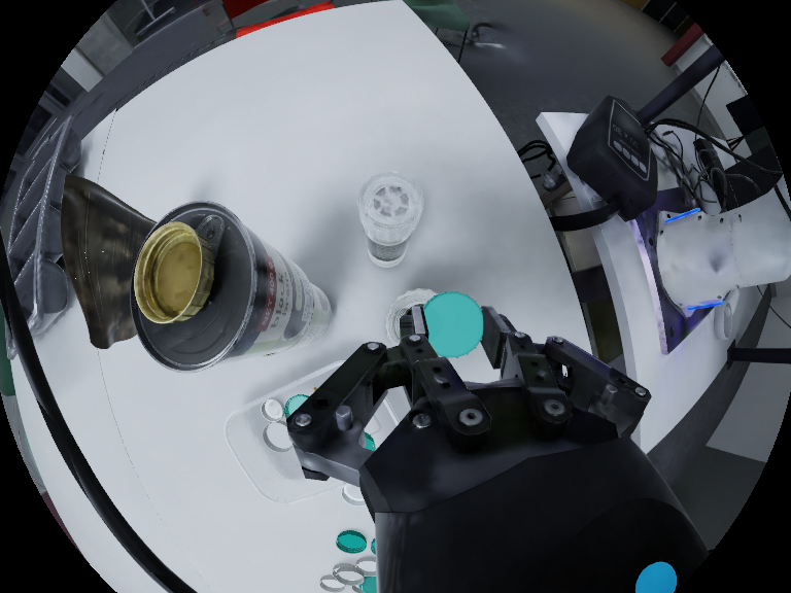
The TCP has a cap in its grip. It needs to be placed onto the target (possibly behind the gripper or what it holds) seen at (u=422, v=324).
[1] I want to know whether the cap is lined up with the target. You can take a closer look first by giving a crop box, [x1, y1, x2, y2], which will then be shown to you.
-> [350, 220, 540, 410]
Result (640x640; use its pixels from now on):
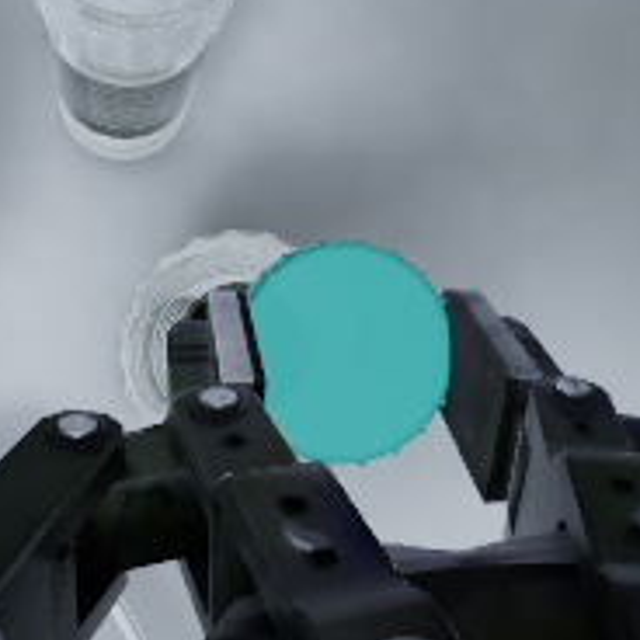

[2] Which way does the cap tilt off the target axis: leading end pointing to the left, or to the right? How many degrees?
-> right, 4°

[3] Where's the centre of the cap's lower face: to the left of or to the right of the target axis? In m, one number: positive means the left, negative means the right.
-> -0.016

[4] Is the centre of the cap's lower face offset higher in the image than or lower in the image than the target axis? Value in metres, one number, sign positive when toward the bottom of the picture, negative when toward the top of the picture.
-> 0.001

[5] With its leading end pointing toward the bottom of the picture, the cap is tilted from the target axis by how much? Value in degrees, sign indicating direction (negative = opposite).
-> -1
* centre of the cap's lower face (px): (337, 352)
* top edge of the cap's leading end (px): (335, 241)
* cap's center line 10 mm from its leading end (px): (347, 353)
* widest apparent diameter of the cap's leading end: 222 px
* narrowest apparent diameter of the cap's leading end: 213 px
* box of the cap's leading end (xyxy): [228, 242, 442, 463]
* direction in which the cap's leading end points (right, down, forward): [0.02, 0.09, 1.00]
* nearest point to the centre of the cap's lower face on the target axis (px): (250, 350)
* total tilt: 4°
